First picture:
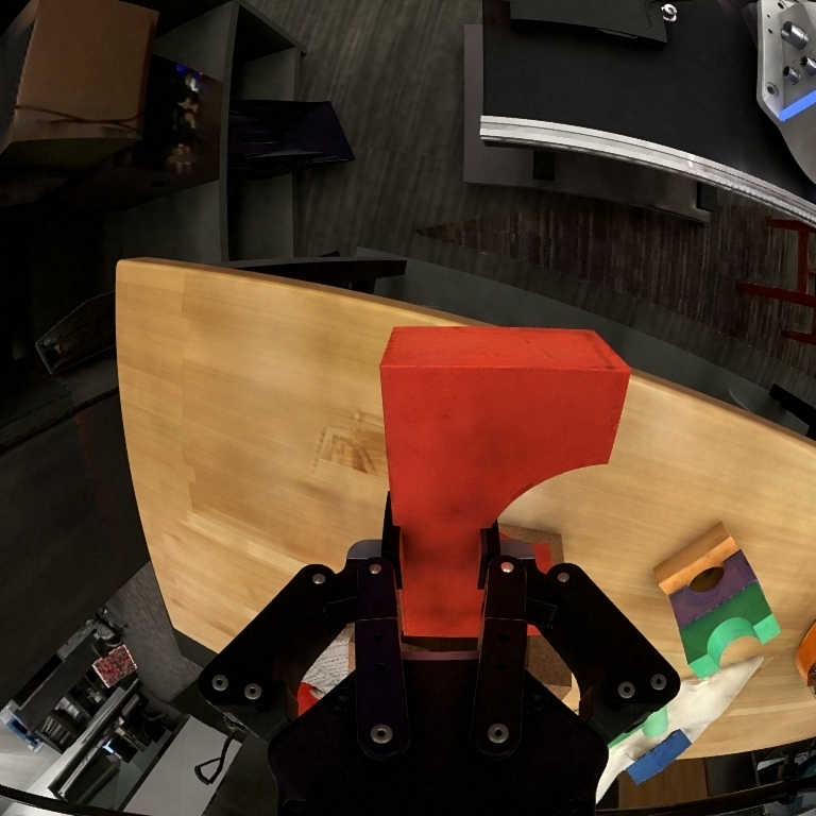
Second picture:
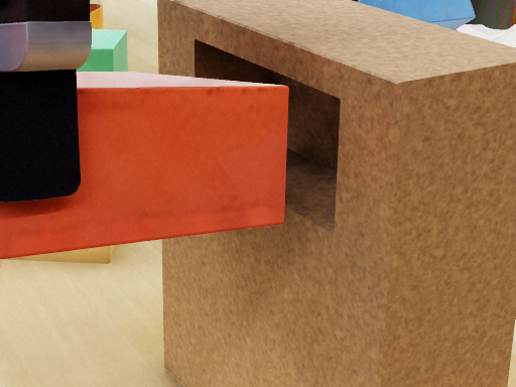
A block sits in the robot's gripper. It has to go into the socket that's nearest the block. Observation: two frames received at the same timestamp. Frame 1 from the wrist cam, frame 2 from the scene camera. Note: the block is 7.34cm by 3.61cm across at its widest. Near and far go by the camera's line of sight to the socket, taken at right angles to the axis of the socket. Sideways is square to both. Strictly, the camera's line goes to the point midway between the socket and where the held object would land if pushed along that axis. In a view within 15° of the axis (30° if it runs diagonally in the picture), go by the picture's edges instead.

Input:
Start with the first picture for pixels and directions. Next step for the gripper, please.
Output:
Tilt the block's back end 5° to the right and 10° away from the viewer, pivoting on its leading end. Roll it 10° clockwise, as seen from its back end. Then guide it straight in.
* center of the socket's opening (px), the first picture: (466, 630)
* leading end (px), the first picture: (474, 609)
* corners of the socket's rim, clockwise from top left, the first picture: (410, 592), (530, 617), (528, 668), (393, 640)
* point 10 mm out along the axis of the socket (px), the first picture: (470, 620)
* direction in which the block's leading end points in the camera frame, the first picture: [0.04, 0.87, 0.49]
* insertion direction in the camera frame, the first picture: [-0.11, 0.92, 0.38]
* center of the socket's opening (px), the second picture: (259, 129)
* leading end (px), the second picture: (200, 141)
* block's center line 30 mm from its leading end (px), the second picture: (109, 146)
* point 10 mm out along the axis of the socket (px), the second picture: (230, 135)
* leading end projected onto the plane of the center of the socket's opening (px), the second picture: (259, 130)
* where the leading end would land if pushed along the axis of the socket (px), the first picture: (466, 630)
